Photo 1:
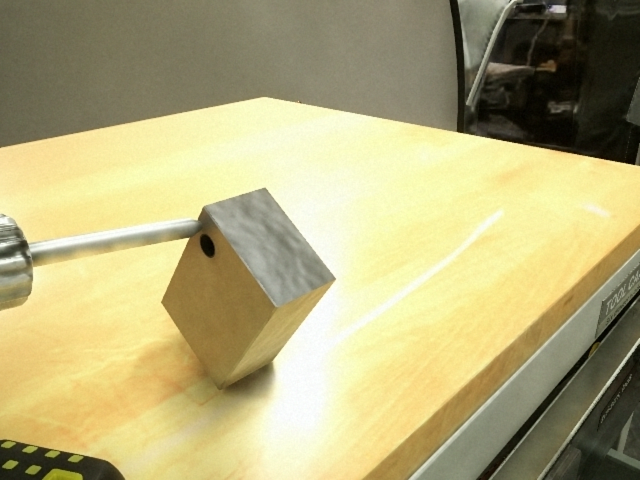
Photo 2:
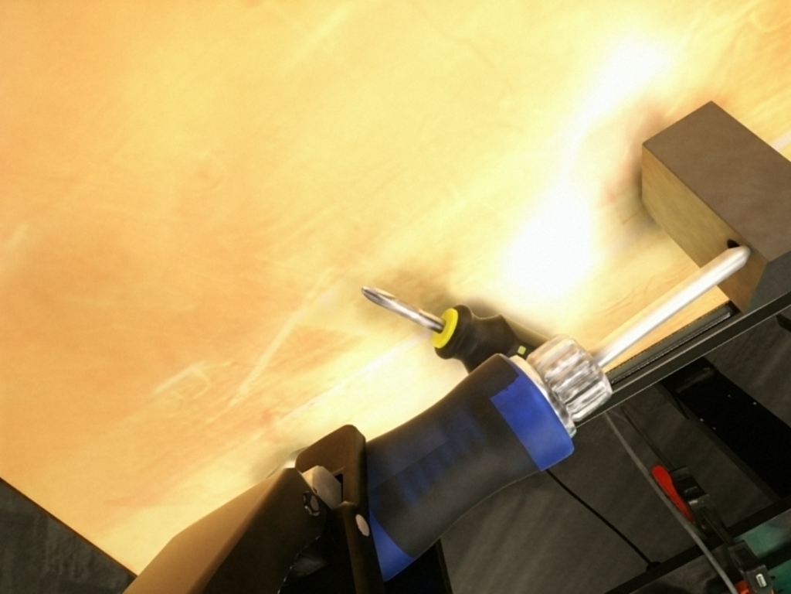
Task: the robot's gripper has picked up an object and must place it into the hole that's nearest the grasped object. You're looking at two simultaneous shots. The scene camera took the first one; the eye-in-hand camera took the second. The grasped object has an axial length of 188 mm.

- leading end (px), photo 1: (199, 225)
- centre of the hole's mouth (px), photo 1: (207, 245)
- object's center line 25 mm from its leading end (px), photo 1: (129, 236)
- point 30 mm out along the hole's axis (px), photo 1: (122, 276)
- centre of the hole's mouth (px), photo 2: (736, 250)
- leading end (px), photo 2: (746, 249)
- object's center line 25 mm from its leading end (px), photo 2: (677, 298)
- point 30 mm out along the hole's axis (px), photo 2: (647, 300)
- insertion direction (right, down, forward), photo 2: [0.84, -0.52, -0.16]
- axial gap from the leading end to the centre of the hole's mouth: 0 mm
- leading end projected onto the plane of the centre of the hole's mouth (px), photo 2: (747, 249)
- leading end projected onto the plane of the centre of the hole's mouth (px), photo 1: (200, 225)
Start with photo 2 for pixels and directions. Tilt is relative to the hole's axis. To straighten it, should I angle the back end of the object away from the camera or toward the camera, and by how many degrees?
Away from the camera, 7 degrees
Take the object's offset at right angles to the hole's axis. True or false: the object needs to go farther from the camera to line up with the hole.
True
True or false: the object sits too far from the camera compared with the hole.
False
